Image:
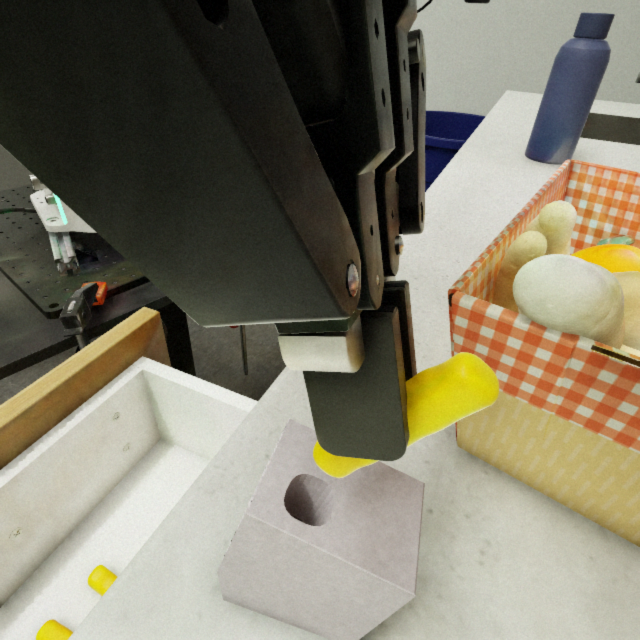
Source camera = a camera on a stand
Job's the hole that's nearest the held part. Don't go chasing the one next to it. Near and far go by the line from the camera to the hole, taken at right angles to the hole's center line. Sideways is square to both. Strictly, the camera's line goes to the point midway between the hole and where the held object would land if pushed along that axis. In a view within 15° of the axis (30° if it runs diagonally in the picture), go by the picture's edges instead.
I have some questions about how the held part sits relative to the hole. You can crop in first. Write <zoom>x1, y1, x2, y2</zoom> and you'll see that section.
<zoom>160, 240, 460, 540</zoom>
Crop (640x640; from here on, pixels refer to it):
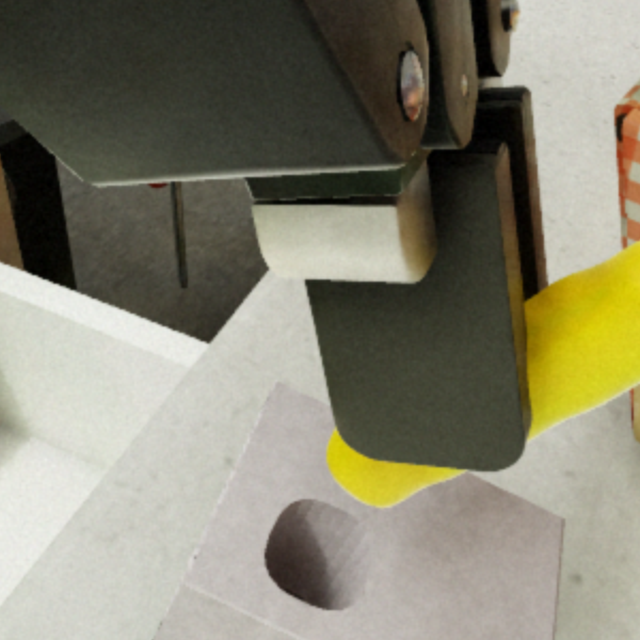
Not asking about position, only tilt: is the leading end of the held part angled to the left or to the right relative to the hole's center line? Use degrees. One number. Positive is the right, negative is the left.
-21
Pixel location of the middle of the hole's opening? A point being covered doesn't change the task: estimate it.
x=321, y=552
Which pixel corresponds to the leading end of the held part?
x=356, y=463
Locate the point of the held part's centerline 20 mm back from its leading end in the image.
x=463, y=406
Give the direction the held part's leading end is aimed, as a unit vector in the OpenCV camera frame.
[-0.64, 0.53, 0.55]
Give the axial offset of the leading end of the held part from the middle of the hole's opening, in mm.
22.4 mm
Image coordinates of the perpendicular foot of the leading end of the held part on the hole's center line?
x=374, y=471
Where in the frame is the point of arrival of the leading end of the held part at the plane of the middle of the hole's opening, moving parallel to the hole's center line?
x=304, y=546
